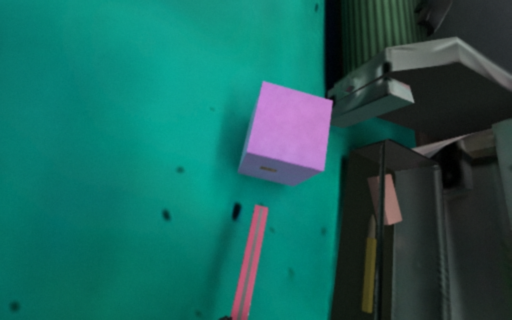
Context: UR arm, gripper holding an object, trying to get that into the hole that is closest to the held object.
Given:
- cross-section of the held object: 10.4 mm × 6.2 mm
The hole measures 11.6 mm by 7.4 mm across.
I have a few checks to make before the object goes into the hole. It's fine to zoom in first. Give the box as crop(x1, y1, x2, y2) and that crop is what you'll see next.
crop(200, 130, 330, 260)
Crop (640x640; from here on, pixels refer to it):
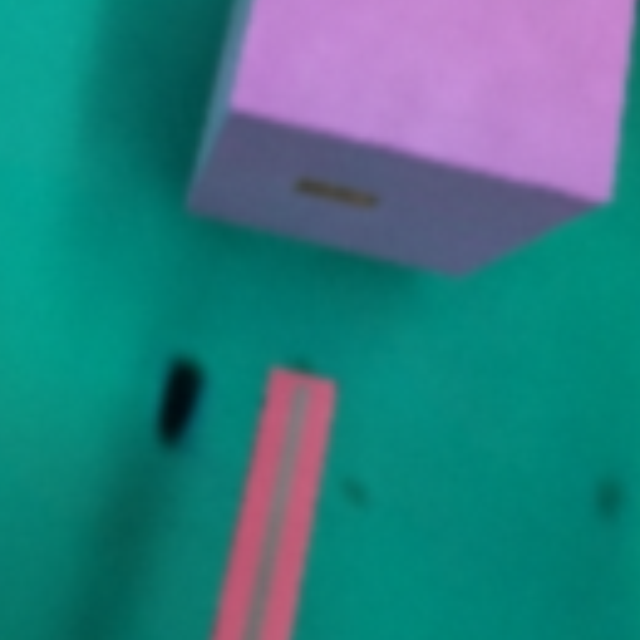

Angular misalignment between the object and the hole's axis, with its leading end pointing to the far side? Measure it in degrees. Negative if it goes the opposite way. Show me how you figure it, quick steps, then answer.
If it were straight, the object would be seen about 83° from end-on
It's seen about 70° from end-on
Its rear end leans 83 - 70 = 13° to the near side, so its leading end points to the far side
Answer: 13

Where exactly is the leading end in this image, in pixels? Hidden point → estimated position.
(303, 379)

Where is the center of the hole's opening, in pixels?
(336, 193)

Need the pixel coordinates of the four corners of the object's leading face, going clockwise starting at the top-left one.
(271, 364), (339, 380), (333, 393), (268, 378)

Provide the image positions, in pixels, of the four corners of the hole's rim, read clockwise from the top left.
(305, 179), (376, 196), (365, 206), (297, 190)

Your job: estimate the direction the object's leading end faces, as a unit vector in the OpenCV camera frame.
[0.20, -0.84, 0.51]

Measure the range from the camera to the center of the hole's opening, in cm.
19.0 cm

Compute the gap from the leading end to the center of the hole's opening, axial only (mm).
30.0 mm

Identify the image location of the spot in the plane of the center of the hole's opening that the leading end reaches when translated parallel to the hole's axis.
(339, 193)
